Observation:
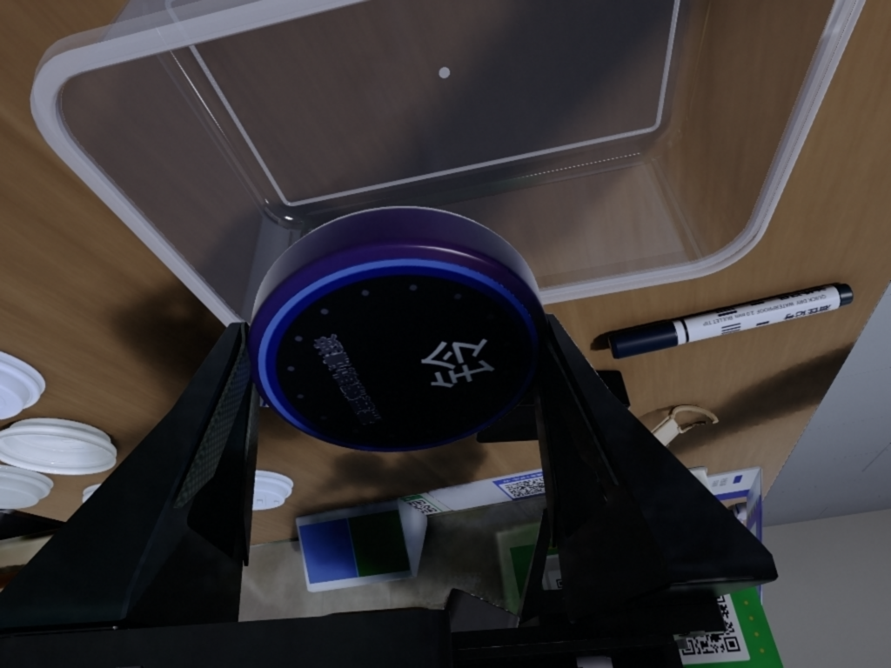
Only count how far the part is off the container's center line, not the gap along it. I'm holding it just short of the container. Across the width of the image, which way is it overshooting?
To the left.

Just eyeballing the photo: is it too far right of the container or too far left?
It's too far left.

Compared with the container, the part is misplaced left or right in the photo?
Left

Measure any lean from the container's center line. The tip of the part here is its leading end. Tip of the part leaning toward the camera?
No

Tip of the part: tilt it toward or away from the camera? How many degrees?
Toward, 15°

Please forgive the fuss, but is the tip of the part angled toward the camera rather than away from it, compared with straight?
No

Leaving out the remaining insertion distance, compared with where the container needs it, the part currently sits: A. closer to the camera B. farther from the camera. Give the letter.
B
